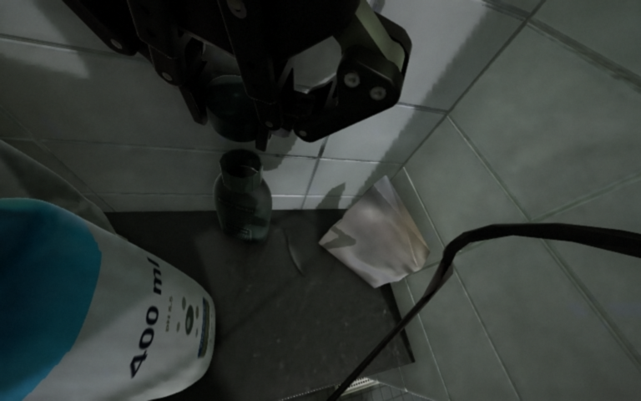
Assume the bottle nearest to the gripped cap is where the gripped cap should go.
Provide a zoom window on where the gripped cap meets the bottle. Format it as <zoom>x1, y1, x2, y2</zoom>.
<zoom>160, 50, 330, 220</zoom>
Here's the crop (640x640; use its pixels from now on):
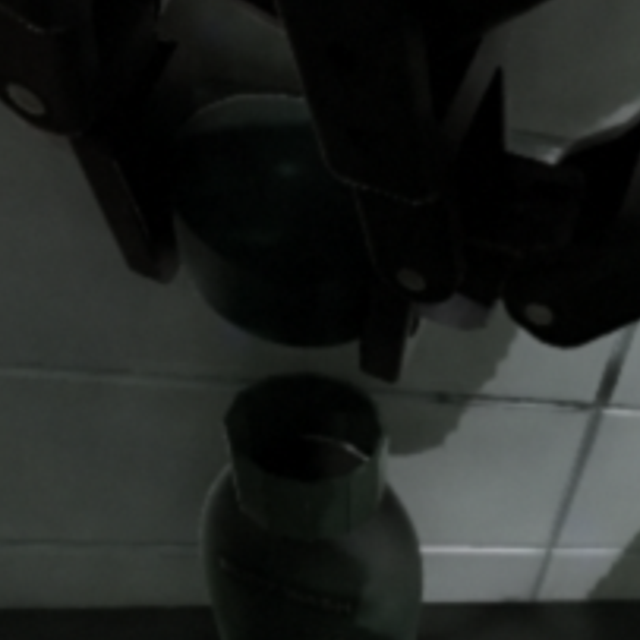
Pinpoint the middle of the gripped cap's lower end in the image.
(293, 267)
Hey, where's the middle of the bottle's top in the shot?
(308, 426)
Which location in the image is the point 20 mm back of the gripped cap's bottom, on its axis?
(292, 192)
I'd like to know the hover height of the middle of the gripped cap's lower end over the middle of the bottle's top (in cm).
3.17 cm
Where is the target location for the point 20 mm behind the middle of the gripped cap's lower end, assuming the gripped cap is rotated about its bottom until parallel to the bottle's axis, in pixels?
(286, 167)
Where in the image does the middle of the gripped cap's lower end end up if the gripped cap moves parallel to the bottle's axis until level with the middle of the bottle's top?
(302, 389)
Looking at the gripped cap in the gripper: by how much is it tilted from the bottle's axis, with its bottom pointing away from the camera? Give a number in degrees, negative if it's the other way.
17
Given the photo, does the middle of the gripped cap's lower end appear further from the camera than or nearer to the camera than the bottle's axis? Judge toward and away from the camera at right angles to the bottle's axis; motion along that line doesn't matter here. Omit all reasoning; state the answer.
further
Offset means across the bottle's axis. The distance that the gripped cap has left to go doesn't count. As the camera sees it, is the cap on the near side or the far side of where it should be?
the far side
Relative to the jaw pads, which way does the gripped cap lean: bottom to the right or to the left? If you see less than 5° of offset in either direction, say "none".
none
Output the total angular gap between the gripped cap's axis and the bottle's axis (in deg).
17°
